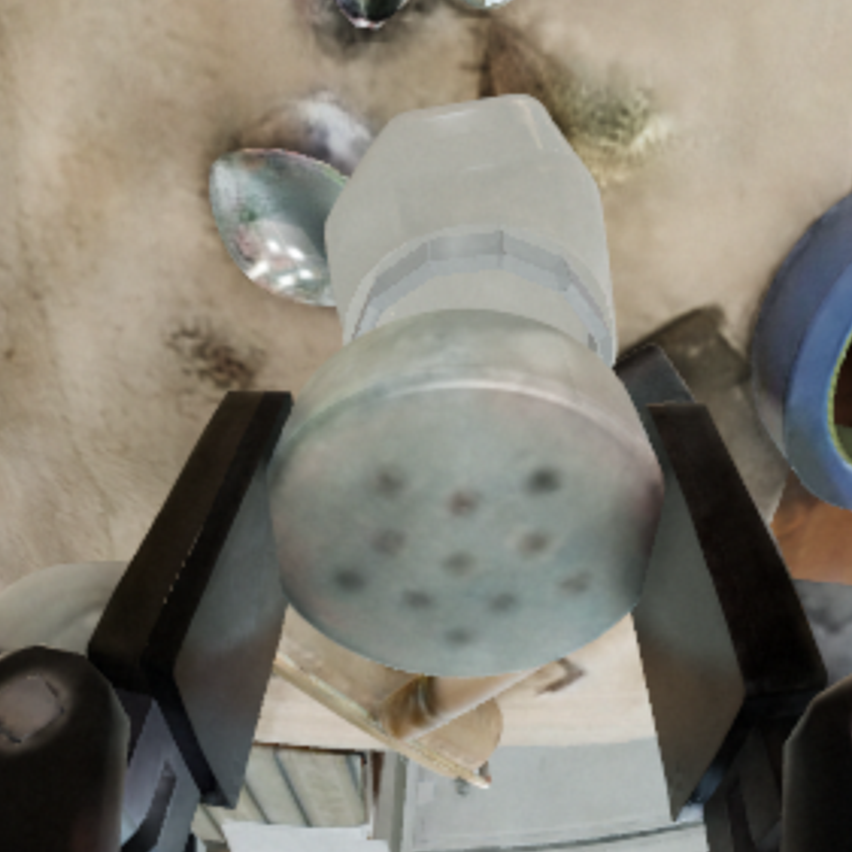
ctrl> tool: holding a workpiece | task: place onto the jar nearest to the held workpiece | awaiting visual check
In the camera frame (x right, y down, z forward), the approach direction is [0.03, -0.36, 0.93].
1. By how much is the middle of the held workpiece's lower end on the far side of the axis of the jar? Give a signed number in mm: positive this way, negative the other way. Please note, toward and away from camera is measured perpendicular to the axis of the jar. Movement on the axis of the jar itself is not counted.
2.7
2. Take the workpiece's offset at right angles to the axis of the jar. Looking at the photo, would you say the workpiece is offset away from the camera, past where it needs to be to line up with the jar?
Yes
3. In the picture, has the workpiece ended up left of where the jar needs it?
Yes
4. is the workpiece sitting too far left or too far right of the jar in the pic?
too far left
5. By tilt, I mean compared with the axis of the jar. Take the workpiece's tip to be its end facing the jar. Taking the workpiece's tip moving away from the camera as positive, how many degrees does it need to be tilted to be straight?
-3°
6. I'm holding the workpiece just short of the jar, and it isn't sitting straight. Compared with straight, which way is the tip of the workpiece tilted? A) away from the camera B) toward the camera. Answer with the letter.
A
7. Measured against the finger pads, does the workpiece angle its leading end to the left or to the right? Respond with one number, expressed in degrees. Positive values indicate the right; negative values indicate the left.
-1
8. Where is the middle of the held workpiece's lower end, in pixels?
(462, 466)
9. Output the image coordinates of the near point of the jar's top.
(479, 254)
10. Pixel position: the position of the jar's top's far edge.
(480, 487)
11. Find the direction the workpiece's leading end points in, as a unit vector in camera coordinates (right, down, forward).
[0.03, -0.31, 0.95]
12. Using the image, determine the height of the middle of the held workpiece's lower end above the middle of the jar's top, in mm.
14.5
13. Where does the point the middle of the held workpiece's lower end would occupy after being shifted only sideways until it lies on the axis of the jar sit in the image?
(482, 447)
